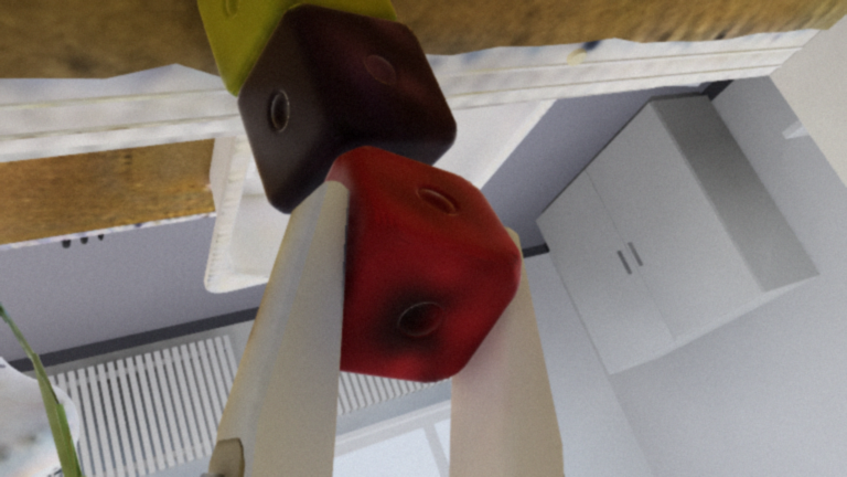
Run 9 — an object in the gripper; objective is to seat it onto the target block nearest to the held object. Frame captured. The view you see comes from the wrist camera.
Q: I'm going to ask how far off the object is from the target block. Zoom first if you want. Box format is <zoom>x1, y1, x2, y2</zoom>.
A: <zoom>160, 0, 600, 440</zoom>
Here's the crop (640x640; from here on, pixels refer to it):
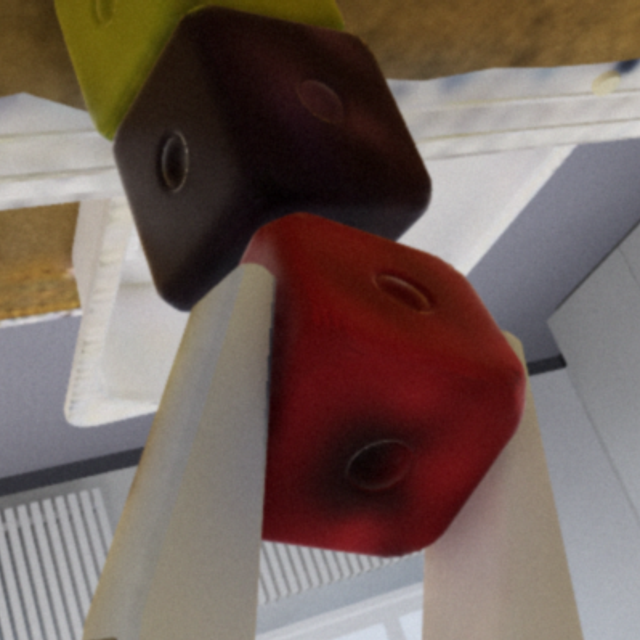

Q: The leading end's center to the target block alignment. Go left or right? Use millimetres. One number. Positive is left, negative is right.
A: -0.6

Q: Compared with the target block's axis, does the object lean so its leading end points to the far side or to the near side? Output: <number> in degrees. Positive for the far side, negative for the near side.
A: +28

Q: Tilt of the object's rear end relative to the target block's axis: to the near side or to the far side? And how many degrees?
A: near side, 28°

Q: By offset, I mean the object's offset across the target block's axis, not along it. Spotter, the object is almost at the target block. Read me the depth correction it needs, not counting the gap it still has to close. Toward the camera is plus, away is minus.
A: -4.0 mm

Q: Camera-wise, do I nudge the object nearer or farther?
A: farther

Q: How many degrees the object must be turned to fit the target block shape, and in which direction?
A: 2° counterclockwise

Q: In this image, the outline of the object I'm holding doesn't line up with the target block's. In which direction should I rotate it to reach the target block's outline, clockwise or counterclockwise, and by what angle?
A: Counterclockwise, 2°.

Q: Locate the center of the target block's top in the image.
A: (303, 261)

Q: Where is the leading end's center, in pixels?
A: (320, 317)

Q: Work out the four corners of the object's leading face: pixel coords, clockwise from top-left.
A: (267, 194), (460, 259), (364, 417), (179, 376)

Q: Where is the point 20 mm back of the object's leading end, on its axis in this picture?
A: (355, 402)

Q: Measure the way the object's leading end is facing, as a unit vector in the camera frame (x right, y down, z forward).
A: [-0.28, -0.59, 0.75]

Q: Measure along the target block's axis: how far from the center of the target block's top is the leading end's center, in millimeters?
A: 11.9 mm

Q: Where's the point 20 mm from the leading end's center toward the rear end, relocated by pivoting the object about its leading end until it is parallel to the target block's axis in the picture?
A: (366, 437)

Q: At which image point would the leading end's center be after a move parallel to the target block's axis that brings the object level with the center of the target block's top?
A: (295, 251)
